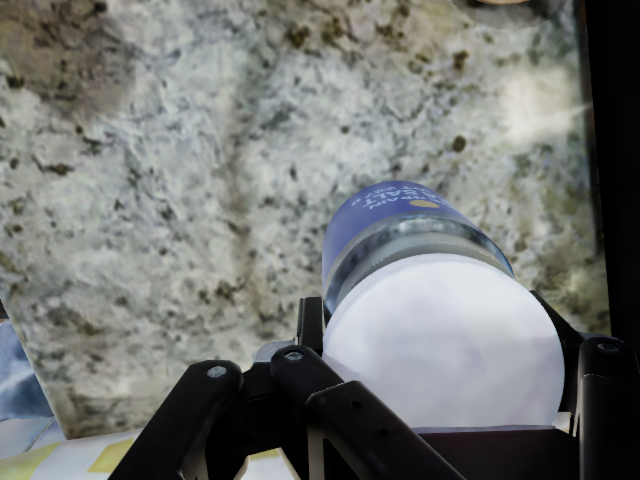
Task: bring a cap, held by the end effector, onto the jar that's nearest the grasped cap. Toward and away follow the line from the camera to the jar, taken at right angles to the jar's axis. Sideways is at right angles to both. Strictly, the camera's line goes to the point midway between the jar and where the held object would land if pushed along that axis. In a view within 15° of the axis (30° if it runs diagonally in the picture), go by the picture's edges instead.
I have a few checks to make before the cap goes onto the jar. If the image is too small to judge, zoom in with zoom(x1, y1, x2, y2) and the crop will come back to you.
zoom(270, 150, 600, 480)
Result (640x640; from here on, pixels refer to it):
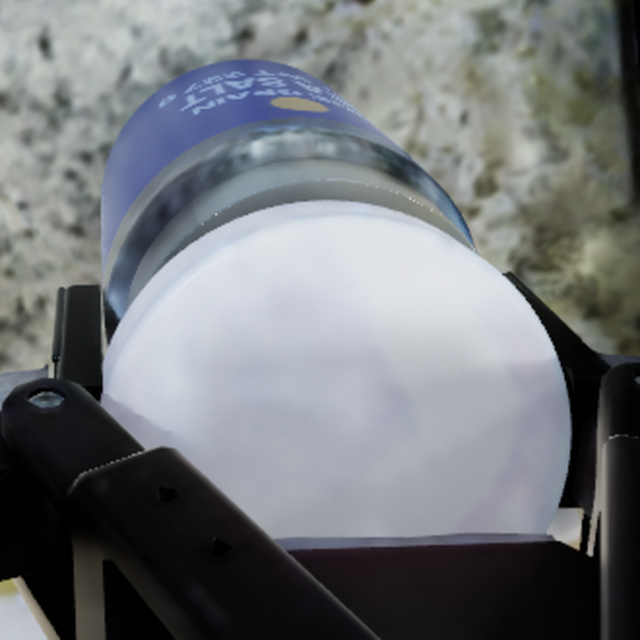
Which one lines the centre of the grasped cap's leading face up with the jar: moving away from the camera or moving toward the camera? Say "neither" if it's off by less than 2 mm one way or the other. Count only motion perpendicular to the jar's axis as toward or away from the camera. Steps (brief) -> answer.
Leading end at x=315, y=419, jar at x=313, y=358
Gap along the axis ≈ 8.2 mm
Pushed straight on, it lands at x=303, y=391
Its miss has a component of 26.7 px away from the camera
Scale that way ≈ 5.72 px/mm
Offset = 26.7 / 5.72 = 4.7 mm
=> Toward
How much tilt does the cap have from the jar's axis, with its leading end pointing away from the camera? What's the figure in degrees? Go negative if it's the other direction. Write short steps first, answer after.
If it were straight, the cap would be seen about 34° from end-on
It's seen about 26° from end-on
Its rear end leans 34 - 26 = 8° toward the camera, so its leading end points away from the camera
=> +8
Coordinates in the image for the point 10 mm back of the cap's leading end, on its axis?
x=332, y=448
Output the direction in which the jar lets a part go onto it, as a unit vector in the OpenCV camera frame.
[-0.01, -0.28, 0.96]
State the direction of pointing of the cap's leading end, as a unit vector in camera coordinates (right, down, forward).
[0.00, -0.14, 0.99]
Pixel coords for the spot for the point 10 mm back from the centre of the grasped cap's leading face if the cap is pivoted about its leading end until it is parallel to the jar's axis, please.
x=333, y=457
